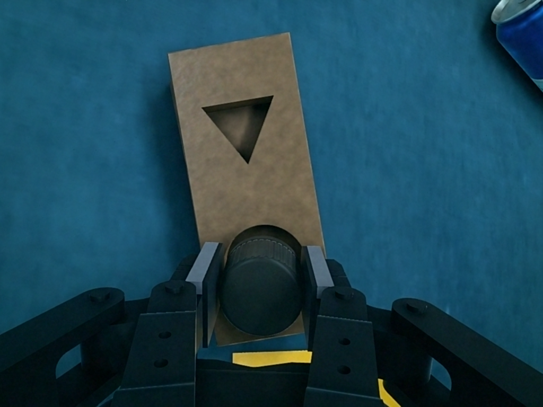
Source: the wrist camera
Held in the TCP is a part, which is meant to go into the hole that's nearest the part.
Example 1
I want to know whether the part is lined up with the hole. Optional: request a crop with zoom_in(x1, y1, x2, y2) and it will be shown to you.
zoom_in(190, 170, 360, 340)
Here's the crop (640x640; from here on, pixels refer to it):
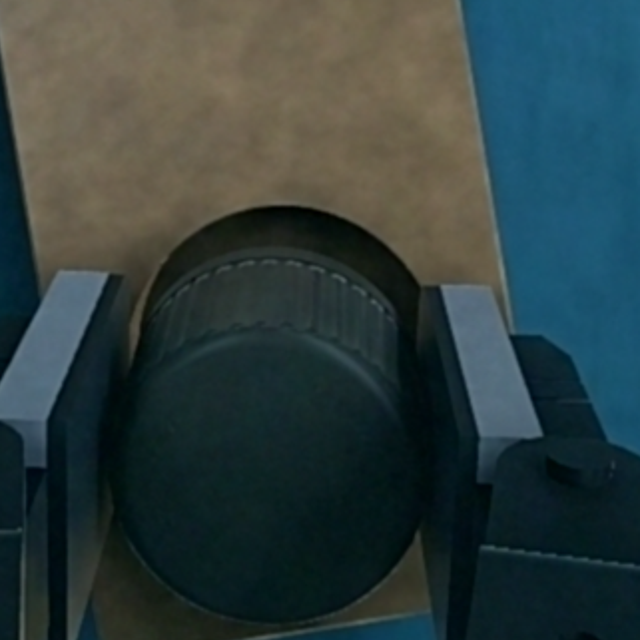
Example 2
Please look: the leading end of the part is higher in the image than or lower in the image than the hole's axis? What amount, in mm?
Higher, 0.2 mm
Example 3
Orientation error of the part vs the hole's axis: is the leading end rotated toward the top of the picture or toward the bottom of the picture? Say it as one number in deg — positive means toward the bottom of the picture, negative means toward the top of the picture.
-14
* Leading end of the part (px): x=276, y=389
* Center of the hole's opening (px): x=284, y=371
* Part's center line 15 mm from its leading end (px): x=269, y=460
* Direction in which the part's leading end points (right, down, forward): [0.02, -0.27, 0.96]
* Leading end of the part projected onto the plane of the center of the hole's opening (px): x=279, y=369
